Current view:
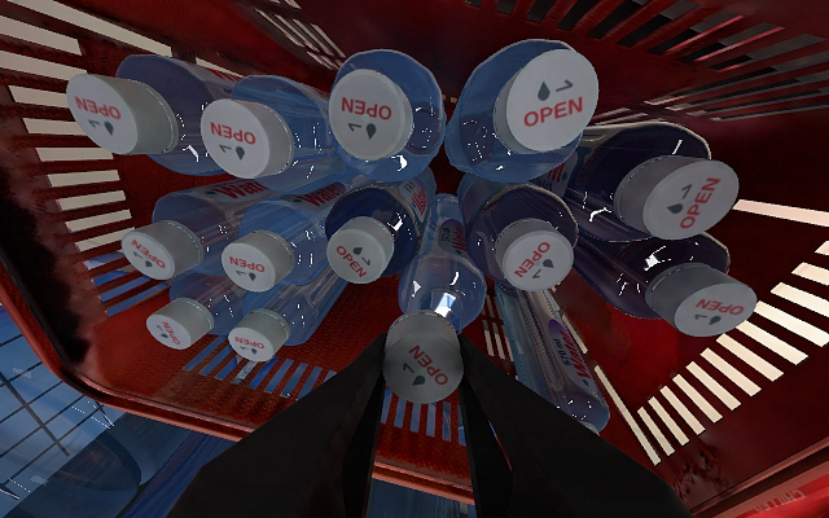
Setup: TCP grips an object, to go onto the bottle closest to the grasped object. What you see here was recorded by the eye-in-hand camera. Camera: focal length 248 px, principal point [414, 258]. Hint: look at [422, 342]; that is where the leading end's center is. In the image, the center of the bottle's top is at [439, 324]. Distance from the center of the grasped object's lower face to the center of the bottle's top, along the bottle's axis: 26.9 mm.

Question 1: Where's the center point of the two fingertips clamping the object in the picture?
[422, 344]
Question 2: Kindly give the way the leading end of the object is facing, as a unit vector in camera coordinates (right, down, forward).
[0.01, -0.22, 0.98]
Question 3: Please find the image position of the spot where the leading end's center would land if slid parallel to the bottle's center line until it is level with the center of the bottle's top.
[426, 306]
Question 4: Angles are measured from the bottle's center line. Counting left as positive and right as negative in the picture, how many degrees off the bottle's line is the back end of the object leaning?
-6°
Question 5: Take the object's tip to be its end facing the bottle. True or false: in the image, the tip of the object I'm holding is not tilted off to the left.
False
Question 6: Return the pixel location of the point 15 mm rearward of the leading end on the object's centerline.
[422, 362]
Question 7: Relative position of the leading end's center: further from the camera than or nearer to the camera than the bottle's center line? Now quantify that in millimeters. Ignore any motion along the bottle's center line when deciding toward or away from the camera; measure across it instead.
Nearer, 12.2 mm
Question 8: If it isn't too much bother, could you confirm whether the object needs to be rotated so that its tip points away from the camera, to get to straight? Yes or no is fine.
No
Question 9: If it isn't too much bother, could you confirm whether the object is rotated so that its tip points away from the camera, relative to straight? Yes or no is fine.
Yes
